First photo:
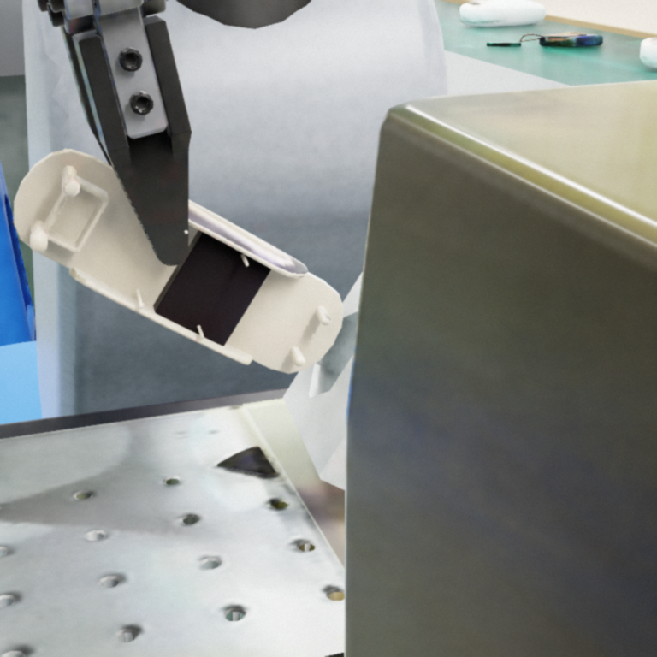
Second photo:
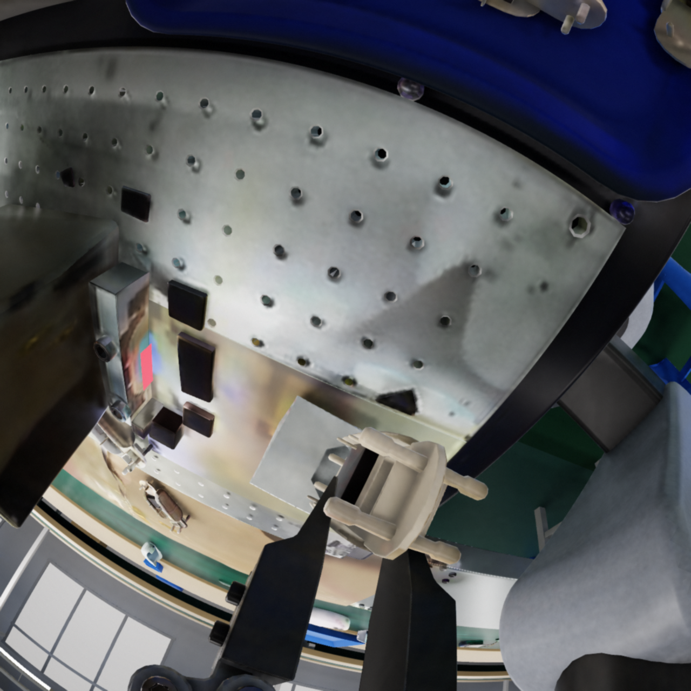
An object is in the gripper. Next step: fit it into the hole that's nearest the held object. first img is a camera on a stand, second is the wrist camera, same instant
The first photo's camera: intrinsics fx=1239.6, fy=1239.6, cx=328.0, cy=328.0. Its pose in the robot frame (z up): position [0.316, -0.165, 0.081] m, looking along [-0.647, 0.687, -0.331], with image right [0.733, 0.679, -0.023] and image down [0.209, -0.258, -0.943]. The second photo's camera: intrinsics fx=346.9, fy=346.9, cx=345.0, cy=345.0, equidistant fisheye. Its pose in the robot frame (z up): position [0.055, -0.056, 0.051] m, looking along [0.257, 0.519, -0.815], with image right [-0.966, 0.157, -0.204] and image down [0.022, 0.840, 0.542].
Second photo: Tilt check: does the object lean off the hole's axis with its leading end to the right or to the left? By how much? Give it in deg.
0 degrees
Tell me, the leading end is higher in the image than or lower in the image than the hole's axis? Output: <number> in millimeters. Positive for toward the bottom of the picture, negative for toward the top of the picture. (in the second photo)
1.9
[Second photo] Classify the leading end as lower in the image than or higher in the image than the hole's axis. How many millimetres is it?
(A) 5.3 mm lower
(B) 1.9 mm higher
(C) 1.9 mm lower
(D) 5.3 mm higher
C
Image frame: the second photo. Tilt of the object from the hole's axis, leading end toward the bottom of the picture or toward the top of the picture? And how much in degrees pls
0 degrees
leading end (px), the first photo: (332, 343)
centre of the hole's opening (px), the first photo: (336, 353)
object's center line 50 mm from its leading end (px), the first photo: (174, 261)
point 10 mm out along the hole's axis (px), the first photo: (306, 338)
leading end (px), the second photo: (337, 478)
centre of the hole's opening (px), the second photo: (337, 473)
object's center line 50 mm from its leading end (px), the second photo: (367, 487)
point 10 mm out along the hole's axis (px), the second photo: (341, 474)
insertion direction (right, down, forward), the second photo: [-0.20, 0.31, 0.93]
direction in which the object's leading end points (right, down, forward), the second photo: [-0.21, 0.31, 0.93]
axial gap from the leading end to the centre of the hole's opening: 2.5 mm
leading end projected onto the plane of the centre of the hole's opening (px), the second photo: (336, 477)
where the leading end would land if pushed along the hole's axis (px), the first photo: (339, 347)
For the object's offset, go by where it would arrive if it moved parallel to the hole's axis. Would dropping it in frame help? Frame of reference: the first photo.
Yes
